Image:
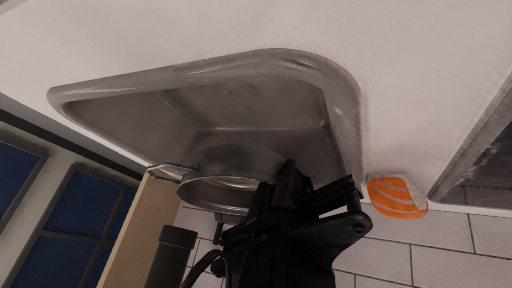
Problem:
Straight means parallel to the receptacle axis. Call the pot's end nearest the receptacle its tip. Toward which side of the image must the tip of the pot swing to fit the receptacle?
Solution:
Right
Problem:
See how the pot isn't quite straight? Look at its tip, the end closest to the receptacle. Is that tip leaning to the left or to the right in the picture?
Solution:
Left
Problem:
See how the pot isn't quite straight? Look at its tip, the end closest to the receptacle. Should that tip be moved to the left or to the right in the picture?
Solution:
Right
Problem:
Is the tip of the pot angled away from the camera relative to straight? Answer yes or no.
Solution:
yes
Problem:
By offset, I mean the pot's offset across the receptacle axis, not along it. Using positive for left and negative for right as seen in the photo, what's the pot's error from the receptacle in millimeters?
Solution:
-30.5 mm
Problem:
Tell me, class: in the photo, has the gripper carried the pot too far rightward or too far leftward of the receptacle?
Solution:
It has carried it too far rightward.
